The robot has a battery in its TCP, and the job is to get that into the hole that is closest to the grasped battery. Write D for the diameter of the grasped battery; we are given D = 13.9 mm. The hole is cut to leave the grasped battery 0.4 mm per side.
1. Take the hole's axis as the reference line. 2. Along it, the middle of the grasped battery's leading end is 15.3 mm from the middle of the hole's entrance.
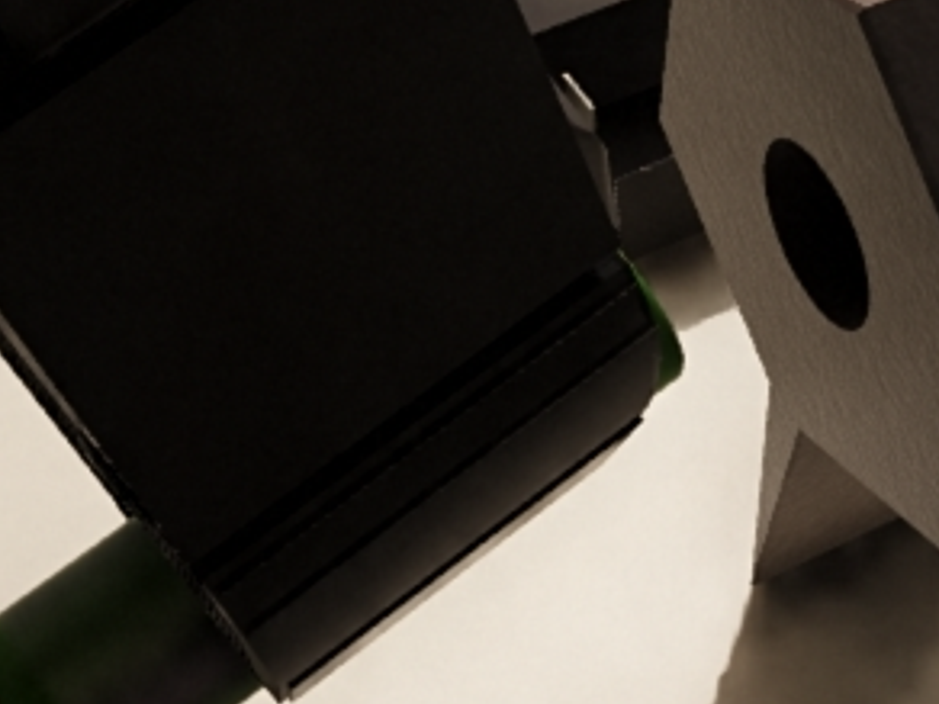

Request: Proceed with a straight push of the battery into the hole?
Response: Not yet. Swing the battery's rear end 13.1° up in the image and 6.1° closer to the camera, pivoting on its leading end. Move the battery 1.7 mm down in the image and 3.6 mm farther from the camera. Then guide it straight in.
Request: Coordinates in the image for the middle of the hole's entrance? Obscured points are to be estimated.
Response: (815, 235)
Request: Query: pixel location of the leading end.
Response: (630, 287)
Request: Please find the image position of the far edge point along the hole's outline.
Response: (782, 248)
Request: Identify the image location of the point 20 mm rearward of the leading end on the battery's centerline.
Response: (391, 461)
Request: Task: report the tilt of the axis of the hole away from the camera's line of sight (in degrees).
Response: 68.9
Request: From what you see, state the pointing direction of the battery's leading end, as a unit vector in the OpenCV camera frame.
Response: [0.77, -0.59, 0.25]
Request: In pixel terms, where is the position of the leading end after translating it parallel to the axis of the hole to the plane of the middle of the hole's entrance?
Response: (823, 206)
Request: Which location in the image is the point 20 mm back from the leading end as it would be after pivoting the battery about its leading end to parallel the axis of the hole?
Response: (361, 399)
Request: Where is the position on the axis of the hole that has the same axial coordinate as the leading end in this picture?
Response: (625, 315)
